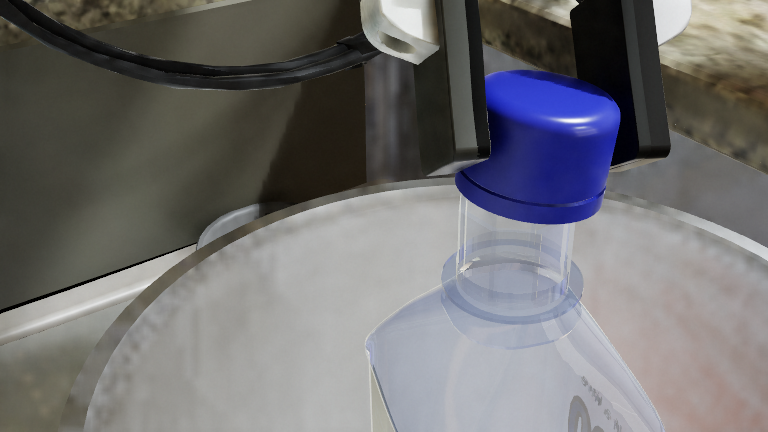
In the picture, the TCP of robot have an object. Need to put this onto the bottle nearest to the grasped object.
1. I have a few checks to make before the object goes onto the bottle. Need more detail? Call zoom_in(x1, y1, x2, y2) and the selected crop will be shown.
zoom_in(430, 80, 660, 310)
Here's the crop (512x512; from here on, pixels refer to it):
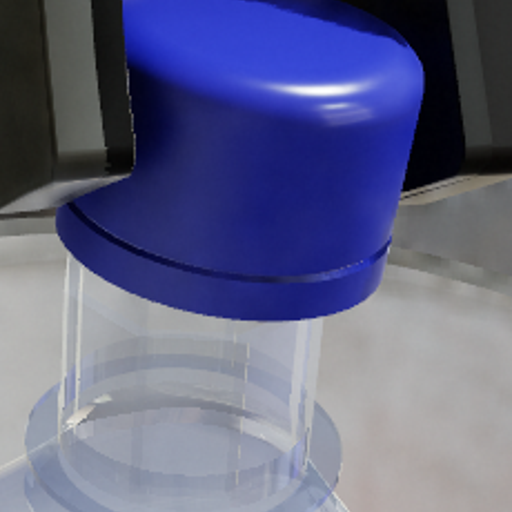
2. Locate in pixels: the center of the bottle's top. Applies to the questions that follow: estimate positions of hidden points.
[194, 270]
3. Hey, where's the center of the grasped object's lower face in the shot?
[218, 239]
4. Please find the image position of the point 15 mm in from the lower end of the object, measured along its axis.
[246, 96]
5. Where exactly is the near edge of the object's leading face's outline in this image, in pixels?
[215, 317]
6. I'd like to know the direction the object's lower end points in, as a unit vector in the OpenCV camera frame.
[-0.10, 0.87, 0.48]
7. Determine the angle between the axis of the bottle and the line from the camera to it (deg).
60 degrees
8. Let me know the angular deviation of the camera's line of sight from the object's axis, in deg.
64 degrees
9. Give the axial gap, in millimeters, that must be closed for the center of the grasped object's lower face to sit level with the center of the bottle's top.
2.7 mm
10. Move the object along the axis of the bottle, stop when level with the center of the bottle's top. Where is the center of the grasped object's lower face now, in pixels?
[216, 264]
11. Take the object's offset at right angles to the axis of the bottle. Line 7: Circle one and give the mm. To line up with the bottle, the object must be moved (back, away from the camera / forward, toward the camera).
Forward, toward the camera, 1.5 mm
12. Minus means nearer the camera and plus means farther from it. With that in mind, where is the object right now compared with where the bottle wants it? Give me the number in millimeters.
+1.5 mm
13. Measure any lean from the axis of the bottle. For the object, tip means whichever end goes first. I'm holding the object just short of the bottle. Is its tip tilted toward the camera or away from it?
Toward the camera.
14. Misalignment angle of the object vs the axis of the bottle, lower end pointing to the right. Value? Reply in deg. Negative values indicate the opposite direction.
-6
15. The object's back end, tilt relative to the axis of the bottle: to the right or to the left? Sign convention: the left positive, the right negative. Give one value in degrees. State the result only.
-6
